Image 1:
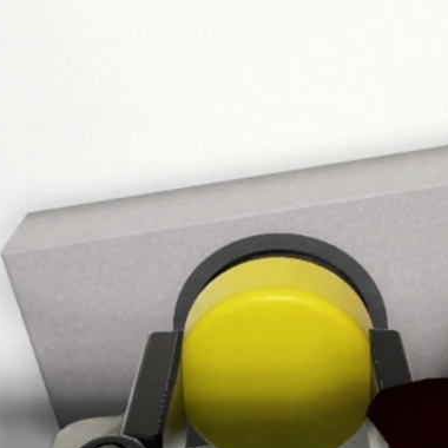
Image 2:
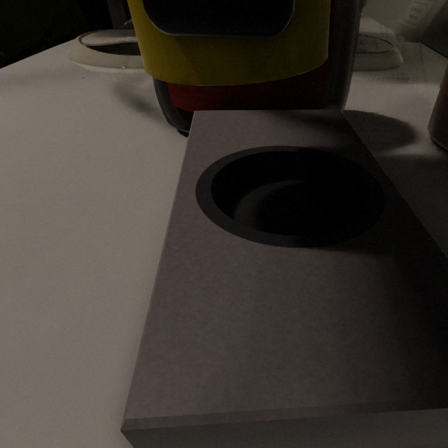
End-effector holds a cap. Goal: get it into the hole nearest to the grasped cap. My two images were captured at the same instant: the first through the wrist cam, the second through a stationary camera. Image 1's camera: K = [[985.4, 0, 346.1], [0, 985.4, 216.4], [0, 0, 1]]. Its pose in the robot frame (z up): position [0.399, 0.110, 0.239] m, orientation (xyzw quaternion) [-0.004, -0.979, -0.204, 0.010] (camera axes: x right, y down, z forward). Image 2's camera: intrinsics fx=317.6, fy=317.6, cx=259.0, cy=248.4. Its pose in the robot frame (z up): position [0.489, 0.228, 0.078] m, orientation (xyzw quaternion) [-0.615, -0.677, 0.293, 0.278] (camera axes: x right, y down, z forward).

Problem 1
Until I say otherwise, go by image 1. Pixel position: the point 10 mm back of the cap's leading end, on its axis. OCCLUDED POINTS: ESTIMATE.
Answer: (276, 368)

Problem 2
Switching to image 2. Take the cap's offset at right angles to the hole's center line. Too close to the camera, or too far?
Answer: Too far.

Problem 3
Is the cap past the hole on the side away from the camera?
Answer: Yes

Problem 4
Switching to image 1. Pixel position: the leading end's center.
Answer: (279, 345)

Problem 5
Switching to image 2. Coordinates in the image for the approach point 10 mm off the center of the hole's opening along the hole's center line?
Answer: (291, 152)

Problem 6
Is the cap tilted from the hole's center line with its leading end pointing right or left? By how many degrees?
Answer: 4 deg right

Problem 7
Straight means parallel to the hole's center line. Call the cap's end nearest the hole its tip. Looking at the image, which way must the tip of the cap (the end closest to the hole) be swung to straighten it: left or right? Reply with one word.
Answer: left

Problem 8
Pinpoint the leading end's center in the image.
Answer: (236, 59)

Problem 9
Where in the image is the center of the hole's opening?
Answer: (288, 185)

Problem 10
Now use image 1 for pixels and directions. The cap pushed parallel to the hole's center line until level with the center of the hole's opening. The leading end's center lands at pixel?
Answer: (284, 278)

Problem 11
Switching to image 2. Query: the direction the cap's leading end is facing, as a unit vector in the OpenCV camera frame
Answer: [0.05, 0.74, 0.68]

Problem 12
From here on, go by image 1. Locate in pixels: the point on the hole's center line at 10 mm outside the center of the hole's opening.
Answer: (279, 352)

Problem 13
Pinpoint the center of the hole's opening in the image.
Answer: (280, 330)

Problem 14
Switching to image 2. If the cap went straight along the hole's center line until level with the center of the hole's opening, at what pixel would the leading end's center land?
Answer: (239, 180)

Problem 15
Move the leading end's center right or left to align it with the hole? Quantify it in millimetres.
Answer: 14 mm right

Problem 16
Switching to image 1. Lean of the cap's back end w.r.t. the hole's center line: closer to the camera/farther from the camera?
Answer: closer
